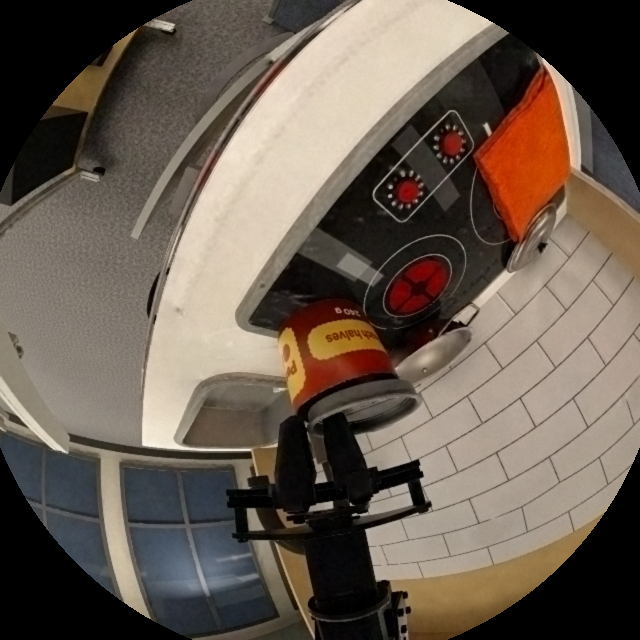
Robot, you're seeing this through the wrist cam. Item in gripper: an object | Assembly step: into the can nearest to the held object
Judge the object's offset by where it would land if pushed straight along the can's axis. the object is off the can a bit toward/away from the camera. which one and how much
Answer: toward, 3.0 mm
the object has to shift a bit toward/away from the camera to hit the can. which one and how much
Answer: away, 3.0 mm
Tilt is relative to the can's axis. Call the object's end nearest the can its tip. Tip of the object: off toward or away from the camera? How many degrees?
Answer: Away, 2°
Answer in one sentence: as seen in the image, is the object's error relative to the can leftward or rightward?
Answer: Its error is rightward.
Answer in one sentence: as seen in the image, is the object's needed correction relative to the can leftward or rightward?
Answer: Its needed correction is leftward.
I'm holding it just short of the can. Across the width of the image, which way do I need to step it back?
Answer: To the left.
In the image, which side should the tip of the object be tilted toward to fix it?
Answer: Left
